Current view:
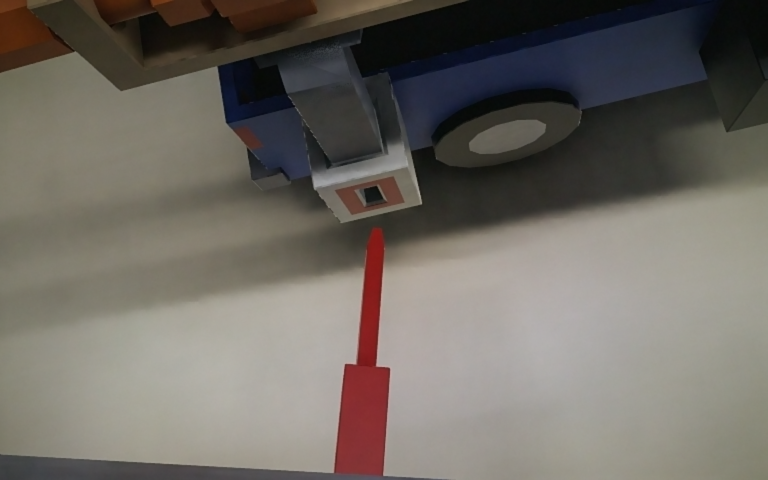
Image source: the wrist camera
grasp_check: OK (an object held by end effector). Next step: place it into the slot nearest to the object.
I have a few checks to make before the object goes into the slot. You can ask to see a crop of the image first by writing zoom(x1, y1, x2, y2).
zoom(290, 130, 520, 360)
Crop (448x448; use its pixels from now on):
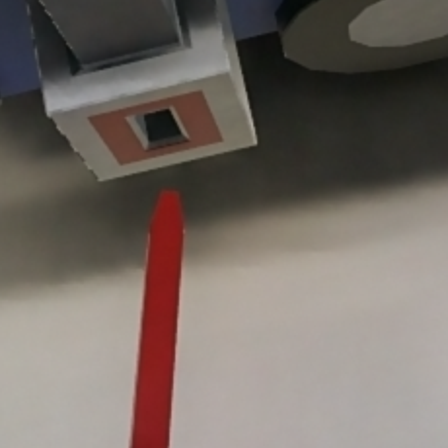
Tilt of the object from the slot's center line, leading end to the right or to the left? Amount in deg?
right, 14 degrees
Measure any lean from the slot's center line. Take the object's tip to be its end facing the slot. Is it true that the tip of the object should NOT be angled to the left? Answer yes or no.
no
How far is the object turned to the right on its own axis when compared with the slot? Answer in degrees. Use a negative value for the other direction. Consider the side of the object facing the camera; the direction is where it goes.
14
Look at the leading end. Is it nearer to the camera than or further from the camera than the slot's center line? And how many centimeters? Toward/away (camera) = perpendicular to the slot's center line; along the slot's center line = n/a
nearer, 0.4 cm
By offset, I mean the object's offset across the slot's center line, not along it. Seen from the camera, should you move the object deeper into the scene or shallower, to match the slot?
Deeper
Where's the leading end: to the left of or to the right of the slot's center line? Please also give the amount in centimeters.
left, 0.1 cm
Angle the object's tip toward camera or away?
toward
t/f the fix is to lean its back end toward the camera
false
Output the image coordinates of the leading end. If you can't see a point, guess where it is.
(168,201)
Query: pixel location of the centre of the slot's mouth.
(158,128)
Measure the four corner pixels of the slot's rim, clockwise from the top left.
(129,117), (169,108), (185,139), (147,147)
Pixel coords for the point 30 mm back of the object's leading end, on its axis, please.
(148,438)
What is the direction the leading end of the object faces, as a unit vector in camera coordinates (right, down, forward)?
[0.07, -0.88, 0.48]
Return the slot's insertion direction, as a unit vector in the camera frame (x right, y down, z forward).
[-0.19, -0.95, 0.26]
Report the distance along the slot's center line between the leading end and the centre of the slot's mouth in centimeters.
1.1 cm
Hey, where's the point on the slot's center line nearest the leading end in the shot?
(174,209)
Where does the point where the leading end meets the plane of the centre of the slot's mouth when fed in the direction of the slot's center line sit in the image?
(152,120)
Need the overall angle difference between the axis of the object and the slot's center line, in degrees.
20 degrees
